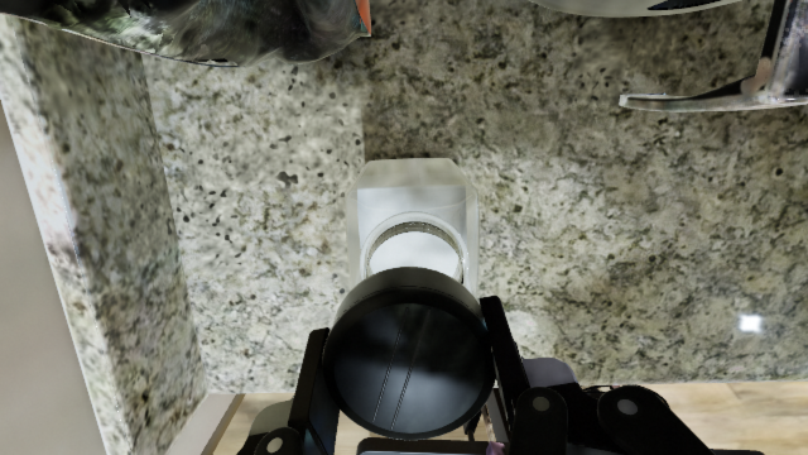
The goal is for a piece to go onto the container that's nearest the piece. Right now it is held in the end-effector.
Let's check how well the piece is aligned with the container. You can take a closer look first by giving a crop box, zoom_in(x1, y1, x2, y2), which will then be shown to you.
zoom_in(240, 145, 550, 455)
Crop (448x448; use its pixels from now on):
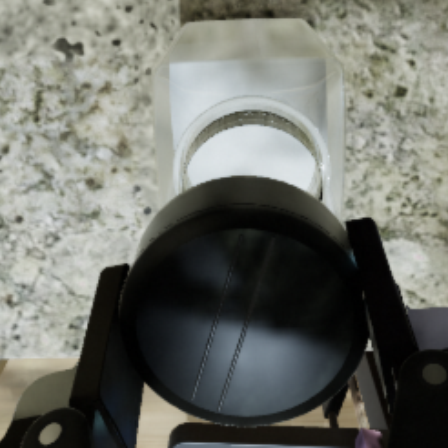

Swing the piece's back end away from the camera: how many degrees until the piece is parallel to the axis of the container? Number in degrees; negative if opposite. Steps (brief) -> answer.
If it were straight, the piece would be seen about 32° from end-on
It's seen about 32° from end-on
Its back end leans 32 - 32 = 0°
Final answer: 0

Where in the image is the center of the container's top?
(252, 192)

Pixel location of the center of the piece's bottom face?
(245, 277)

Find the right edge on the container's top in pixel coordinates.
(327, 189)

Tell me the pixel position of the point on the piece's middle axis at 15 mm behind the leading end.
(244, 314)

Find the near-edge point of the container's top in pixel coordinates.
(250, 120)

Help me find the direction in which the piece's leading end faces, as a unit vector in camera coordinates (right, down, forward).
[0.02, -0.29, 0.96]

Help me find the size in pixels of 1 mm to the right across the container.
3.1

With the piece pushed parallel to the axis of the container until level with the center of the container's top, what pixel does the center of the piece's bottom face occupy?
(243, 195)

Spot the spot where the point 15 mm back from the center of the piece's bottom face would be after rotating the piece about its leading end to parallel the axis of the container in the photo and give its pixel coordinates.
(245, 314)
